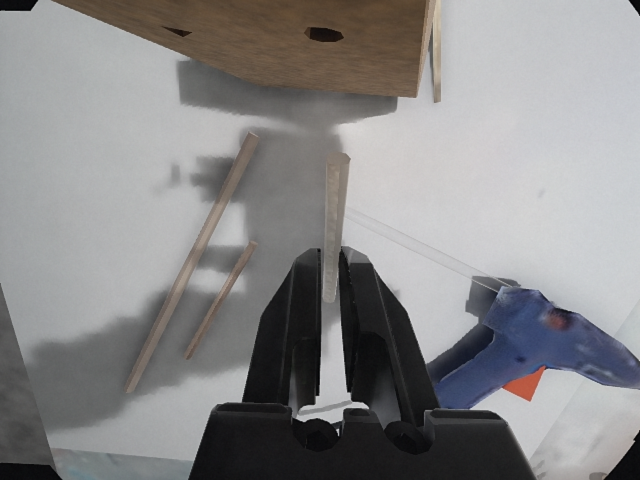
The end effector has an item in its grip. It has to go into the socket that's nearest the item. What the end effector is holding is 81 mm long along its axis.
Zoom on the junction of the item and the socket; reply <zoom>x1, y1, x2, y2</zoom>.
<zoom>110, 0, 490, 380</zoom>
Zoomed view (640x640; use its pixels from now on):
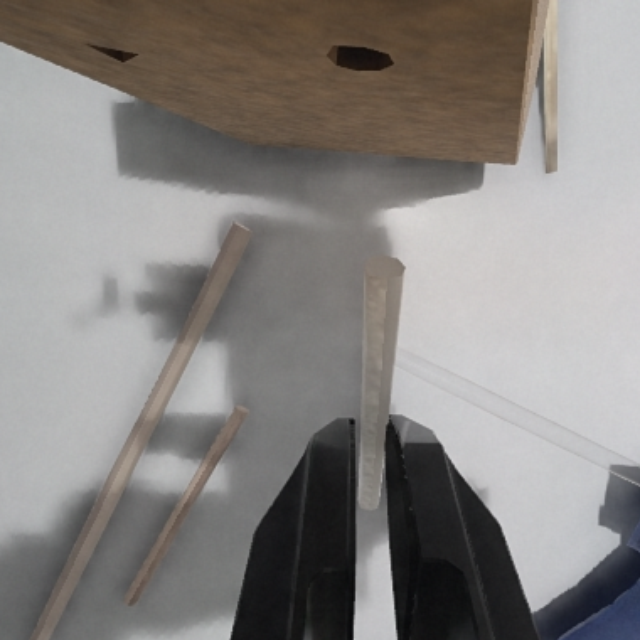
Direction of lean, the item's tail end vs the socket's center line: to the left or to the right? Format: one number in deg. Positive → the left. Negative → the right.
-5
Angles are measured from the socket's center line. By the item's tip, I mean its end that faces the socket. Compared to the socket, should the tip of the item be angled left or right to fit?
Right.
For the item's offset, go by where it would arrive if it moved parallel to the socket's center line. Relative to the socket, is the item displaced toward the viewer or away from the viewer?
Away from the viewer
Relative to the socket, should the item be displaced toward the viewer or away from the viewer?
Toward the viewer
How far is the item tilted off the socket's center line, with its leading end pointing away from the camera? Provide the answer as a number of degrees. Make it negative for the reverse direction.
-29
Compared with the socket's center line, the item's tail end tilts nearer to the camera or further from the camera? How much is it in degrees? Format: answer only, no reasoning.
further, 29°
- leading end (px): [384, 266]
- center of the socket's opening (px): [359, 59]
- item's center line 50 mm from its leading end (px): [372, 443]
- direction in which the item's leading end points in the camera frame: [0.01, -0.64, -0.77]
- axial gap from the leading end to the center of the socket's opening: 23.9 mm
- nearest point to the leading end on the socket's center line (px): [339, 265]
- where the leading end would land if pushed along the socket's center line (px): [408, 91]
